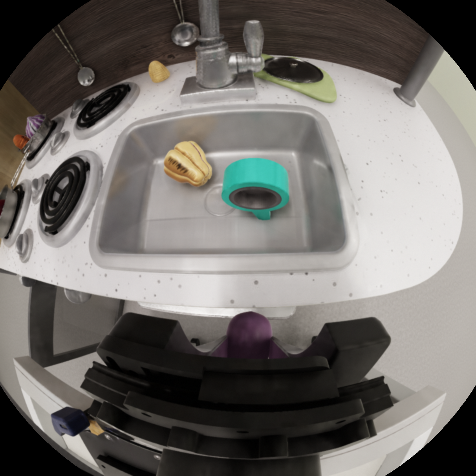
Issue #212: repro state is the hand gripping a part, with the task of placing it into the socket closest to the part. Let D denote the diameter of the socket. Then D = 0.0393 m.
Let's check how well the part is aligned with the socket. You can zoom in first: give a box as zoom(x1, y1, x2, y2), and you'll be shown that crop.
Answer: zoom(140, 100, 380, 340)
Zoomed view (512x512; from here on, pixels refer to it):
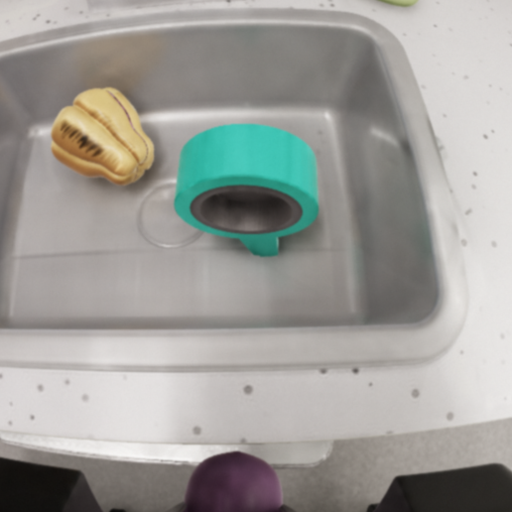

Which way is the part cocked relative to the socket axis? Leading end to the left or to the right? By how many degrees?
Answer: right, 1°

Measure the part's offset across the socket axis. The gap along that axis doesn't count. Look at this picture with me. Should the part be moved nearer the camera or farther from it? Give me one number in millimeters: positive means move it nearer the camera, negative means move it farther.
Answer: +2.0 mm

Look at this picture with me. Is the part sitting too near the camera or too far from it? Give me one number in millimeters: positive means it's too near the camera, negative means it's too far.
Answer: -2.0 mm

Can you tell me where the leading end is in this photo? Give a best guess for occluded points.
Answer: (237, 450)

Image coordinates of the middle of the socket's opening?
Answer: (246, 212)

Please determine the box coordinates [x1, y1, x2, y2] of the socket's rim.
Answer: [199, 190, 292, 230]

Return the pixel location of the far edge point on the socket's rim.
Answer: (245, 230)

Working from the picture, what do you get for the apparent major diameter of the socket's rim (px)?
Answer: 93 px

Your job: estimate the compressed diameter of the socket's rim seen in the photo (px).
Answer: 40 px

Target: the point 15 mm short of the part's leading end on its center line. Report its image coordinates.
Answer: (234, 488)

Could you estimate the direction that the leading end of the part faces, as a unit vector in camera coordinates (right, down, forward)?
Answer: [0.08, -0.96, 0.27]

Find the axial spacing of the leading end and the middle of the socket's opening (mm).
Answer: 96.4 mm

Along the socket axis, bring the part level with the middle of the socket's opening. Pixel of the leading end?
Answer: (250, 214)

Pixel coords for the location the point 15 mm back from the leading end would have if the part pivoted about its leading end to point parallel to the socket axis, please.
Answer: (235, 488)

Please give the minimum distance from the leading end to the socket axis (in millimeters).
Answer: 2.8 mm
